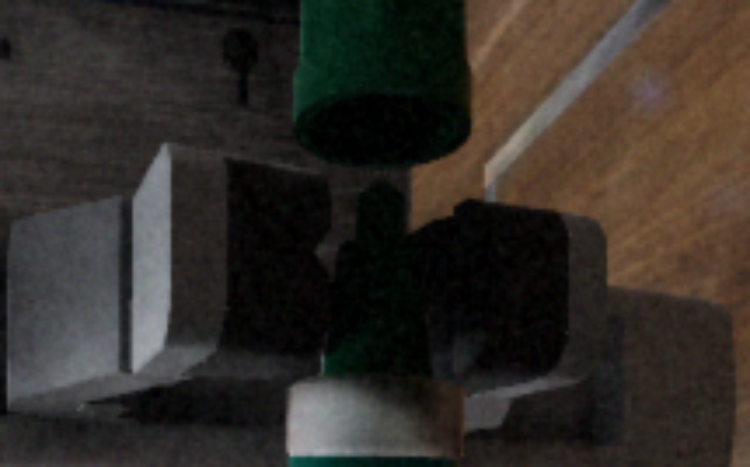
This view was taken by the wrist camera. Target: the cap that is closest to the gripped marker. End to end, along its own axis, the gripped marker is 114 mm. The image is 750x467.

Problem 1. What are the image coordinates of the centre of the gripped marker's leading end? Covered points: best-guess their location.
x=380, y=175
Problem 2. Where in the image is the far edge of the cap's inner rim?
x=381, y=164
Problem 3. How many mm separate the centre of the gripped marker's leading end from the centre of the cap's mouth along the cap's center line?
5.7 mm
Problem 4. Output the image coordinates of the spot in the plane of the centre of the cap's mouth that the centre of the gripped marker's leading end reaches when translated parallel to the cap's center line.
x=381, y=116
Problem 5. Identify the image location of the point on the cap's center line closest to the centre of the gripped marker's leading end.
x=381, y=189
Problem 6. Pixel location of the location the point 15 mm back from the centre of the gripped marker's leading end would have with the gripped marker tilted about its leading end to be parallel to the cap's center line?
x=378, y=332
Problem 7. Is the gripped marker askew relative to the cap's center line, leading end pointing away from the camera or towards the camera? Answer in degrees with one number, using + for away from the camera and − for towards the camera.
-2
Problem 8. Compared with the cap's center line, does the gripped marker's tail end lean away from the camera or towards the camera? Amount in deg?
2° away
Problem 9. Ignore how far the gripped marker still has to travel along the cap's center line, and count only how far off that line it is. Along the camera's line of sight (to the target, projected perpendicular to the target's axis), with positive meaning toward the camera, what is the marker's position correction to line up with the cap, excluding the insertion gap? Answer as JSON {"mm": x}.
{"mm": -3.3}
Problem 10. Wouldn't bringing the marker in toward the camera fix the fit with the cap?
No
